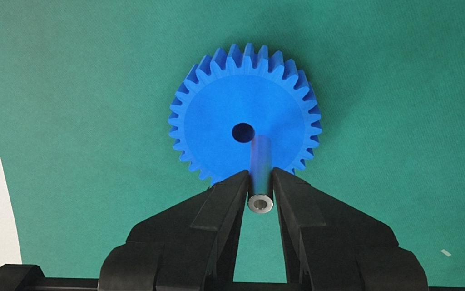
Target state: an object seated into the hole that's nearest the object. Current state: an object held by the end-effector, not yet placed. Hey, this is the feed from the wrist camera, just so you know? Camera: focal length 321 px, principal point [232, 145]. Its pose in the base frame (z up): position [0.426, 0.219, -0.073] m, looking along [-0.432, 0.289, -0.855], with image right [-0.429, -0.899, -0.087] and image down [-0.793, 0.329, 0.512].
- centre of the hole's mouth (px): [243, 133]
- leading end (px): [261, 143]
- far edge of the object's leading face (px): [260, 151]
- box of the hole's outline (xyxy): [232, 123, 254, 142]
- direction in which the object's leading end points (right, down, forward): [0.08, -0.53, 0.84]
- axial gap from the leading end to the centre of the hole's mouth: 13.0 mm
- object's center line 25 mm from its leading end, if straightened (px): [260, 166]
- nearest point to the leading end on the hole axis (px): [242, 143]
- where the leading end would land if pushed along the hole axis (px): [261, 132]

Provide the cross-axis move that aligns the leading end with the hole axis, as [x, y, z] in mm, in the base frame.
[4.1, 10.7, 0.0]

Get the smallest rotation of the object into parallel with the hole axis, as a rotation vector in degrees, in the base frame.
[0, 1, 0]

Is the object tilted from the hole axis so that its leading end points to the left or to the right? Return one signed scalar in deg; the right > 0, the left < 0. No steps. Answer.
-0.3

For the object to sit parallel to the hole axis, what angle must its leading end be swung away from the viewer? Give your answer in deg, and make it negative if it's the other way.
+1.3

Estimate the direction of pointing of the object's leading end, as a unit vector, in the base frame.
[0.02, -0.01, -1.00]

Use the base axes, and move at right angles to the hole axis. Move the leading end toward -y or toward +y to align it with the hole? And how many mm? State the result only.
10.7 mm +y

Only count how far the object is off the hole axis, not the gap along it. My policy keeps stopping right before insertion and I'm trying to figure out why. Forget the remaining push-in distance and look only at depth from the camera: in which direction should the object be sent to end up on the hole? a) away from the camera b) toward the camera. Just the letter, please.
a

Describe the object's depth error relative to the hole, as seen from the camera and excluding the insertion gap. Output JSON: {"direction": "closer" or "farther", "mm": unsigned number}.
{"direction": "closer", "mm": 1.2}

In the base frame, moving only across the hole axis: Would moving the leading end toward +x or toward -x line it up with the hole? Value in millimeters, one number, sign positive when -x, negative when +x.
-4.1
